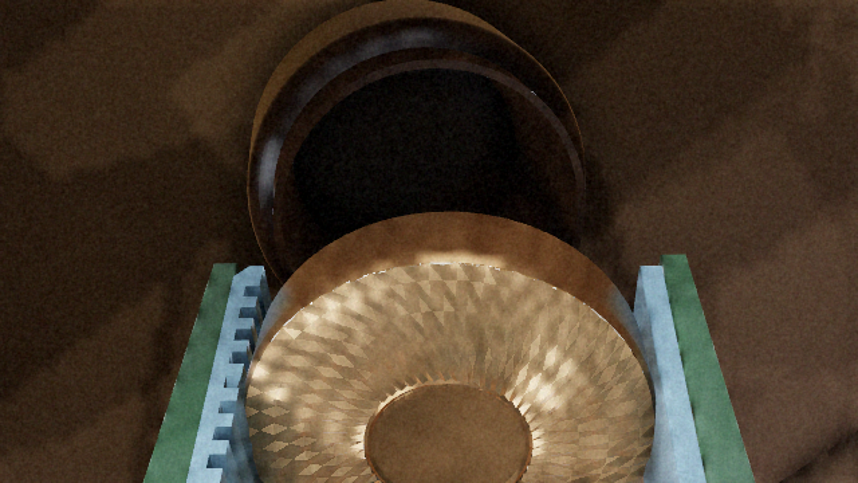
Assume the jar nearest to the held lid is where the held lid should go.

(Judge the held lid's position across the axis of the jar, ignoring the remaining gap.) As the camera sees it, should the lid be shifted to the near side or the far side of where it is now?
the near side

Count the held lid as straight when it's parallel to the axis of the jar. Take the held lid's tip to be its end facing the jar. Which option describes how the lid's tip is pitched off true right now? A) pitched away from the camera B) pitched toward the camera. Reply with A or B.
B

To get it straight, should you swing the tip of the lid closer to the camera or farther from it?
farther

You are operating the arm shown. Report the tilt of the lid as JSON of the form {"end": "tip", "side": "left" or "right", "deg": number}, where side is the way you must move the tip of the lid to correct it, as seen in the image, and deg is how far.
{"end": "tip", "side": "left", "deg": 12.5}

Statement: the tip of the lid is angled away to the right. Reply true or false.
true
